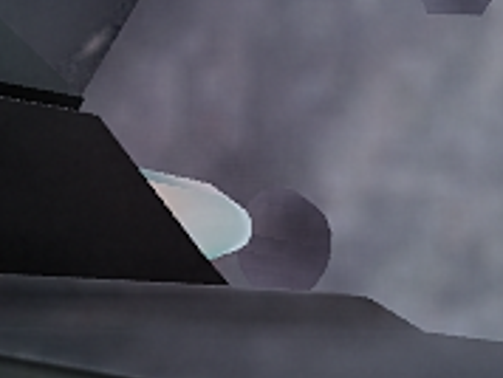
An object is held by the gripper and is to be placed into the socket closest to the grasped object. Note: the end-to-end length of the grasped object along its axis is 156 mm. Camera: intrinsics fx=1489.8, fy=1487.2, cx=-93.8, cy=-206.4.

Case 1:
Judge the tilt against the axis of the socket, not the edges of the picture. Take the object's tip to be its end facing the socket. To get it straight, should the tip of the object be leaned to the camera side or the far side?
Lean it 4° to the far side.

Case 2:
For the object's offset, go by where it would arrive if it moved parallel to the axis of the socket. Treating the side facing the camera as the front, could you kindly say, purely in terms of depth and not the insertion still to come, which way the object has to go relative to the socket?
Toward the front
